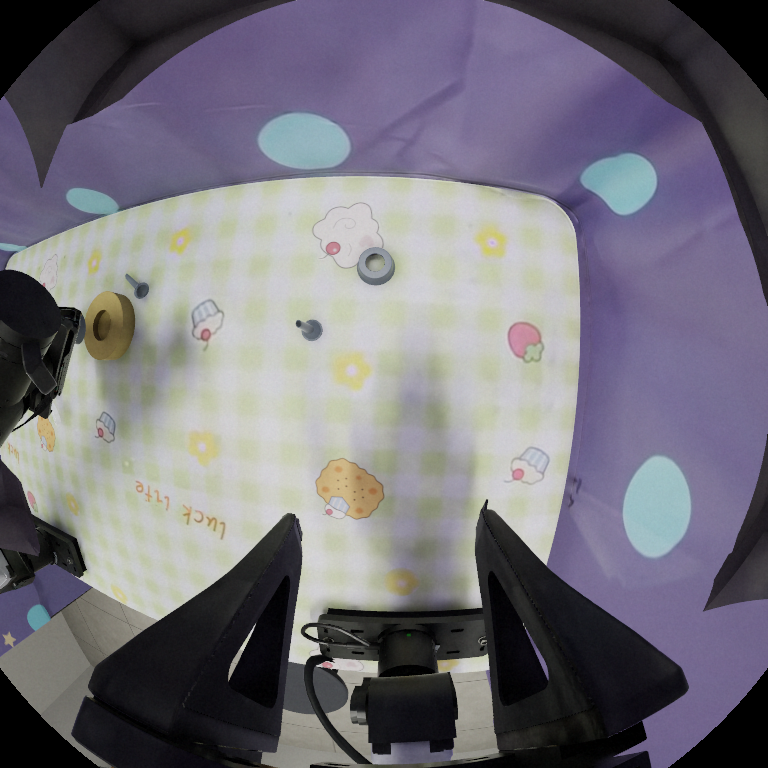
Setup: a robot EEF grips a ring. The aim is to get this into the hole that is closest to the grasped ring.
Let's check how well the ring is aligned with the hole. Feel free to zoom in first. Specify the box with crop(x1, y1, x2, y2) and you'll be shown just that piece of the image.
crop(40, 290, 140, 390)
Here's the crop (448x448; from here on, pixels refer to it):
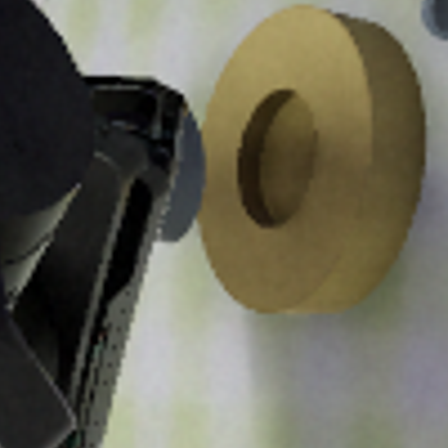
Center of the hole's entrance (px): [275, 157]
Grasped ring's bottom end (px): [170, 171]
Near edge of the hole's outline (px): [315, 162]
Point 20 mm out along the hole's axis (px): [222, 150]
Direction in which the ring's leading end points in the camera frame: [0.06, -0.16, 0.99]
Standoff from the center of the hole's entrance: 36 mm
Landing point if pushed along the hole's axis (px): [267, 182]
